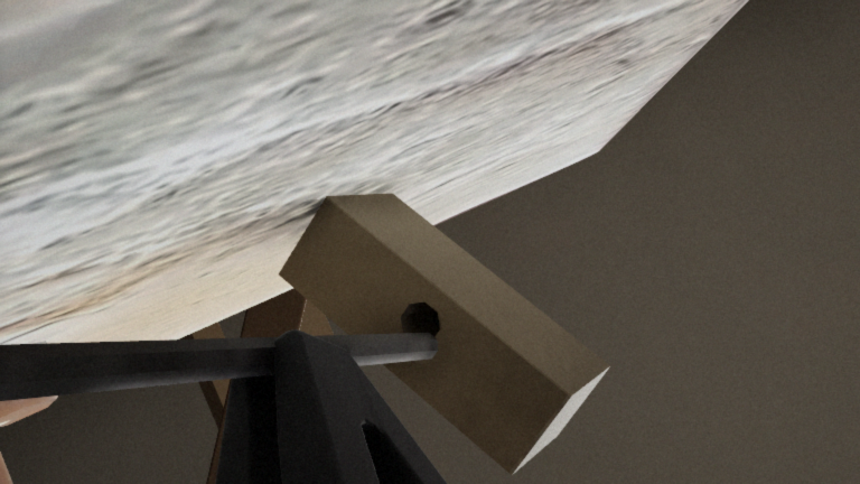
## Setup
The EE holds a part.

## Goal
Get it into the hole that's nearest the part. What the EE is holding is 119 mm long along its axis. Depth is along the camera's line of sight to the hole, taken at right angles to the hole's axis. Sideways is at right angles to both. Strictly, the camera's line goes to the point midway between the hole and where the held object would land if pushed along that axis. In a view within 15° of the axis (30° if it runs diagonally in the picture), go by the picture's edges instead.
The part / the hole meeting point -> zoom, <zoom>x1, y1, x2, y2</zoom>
<zoom>310, 200, 550, 440</zoom>
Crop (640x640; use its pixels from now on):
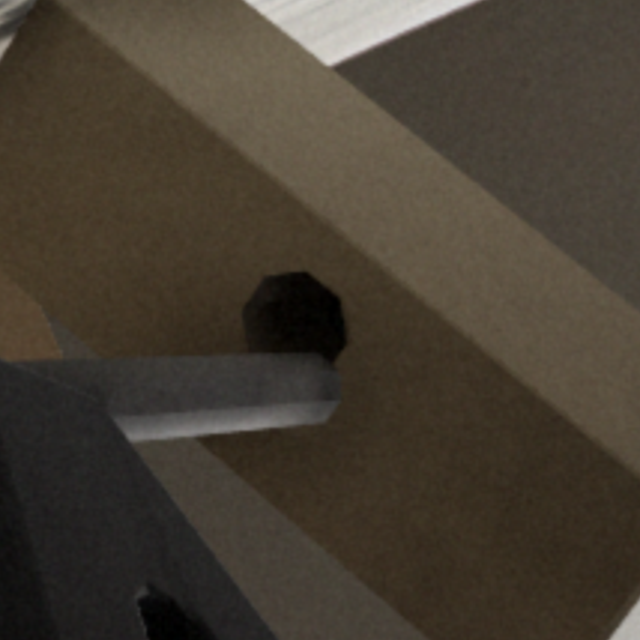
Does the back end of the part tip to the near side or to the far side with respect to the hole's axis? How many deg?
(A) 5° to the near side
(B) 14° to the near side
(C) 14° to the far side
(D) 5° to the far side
A
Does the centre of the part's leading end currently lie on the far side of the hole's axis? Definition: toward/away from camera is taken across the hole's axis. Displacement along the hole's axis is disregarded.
No
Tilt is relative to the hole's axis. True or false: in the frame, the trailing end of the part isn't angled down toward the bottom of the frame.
True
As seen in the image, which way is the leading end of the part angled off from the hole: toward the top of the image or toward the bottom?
bottom
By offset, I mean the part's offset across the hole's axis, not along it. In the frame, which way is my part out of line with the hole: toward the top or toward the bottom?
bottom
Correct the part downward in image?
No
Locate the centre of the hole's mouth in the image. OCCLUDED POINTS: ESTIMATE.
[293, 327]
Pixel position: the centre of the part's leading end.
[310, 388]
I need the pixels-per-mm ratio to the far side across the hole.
11.9
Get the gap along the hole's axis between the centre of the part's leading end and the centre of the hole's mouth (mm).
12 mm
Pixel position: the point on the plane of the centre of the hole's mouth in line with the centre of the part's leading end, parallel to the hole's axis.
[372, 364]
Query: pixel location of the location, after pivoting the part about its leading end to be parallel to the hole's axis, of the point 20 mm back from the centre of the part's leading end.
[186, 437]
